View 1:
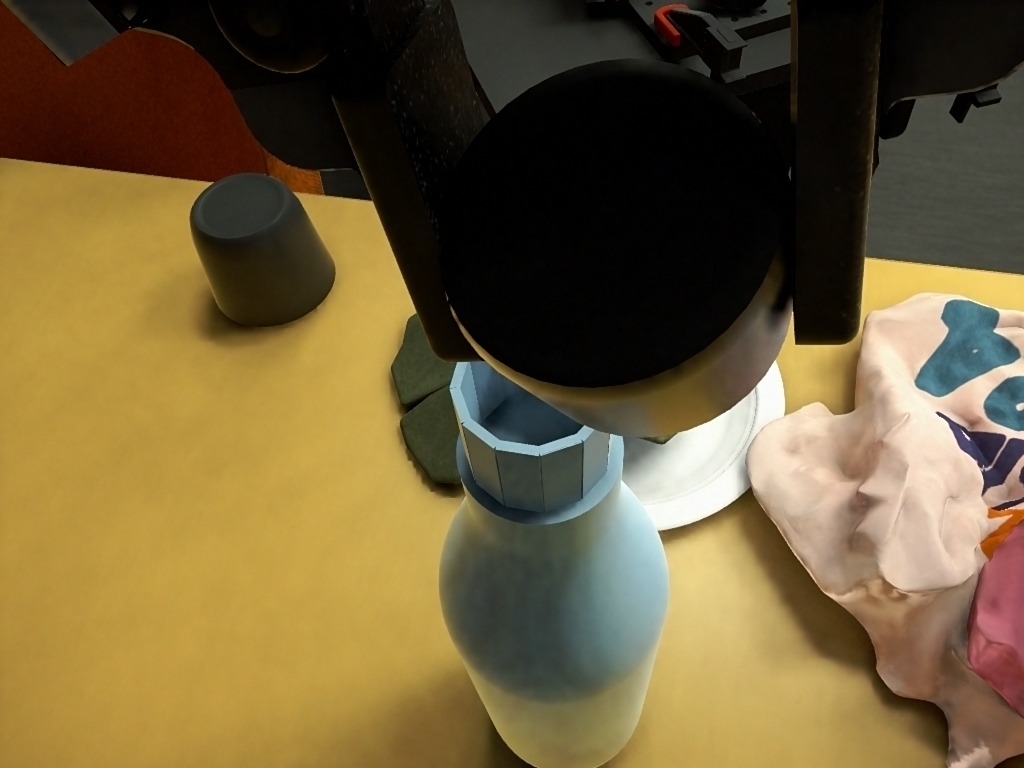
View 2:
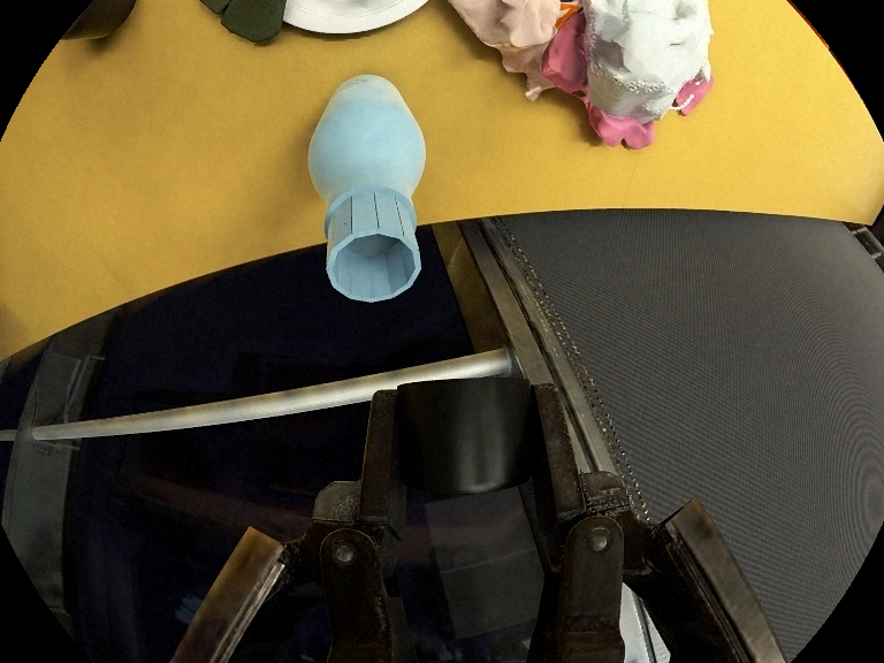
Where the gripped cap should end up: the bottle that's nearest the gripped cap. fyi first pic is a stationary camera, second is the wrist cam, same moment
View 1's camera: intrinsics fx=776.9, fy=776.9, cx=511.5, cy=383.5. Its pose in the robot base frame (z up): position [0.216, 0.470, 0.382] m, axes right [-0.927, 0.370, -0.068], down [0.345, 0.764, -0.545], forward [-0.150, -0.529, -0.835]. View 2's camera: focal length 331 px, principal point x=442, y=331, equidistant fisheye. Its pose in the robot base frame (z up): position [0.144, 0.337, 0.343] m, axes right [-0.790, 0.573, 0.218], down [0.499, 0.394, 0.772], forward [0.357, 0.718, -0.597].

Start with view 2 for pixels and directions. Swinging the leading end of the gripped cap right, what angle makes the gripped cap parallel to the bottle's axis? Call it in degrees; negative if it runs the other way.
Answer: -11
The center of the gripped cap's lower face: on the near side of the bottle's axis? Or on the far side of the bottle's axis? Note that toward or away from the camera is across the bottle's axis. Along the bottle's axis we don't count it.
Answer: far side
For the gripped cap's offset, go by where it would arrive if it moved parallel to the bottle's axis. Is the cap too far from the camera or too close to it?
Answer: Too far from the camera, by 12.2 mm.
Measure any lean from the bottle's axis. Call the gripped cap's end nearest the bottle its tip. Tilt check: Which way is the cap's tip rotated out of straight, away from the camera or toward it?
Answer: The tip is rotated 23° toward the camera.
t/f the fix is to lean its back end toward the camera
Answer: true
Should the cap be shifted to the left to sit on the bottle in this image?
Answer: Yes
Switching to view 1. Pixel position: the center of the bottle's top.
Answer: x=533, y=381
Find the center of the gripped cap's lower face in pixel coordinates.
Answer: x=644, y=299
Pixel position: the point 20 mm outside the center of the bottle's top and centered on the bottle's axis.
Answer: x=527, y=316
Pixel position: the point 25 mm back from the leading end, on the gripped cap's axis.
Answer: x=605, y=228
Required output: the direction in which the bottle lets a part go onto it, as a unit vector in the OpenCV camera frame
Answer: [0.07, 0.55, 0.84]
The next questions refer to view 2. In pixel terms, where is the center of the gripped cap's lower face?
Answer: x=463, y=384
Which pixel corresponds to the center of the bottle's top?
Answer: x=374, y=268
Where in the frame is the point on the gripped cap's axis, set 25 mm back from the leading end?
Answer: x=467, y=472
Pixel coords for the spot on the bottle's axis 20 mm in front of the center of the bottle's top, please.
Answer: x=379, y=313
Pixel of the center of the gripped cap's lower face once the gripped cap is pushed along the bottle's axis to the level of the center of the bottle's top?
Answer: x=433, y=282
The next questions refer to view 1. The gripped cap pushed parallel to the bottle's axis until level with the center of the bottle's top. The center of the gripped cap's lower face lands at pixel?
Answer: x=626, y=449
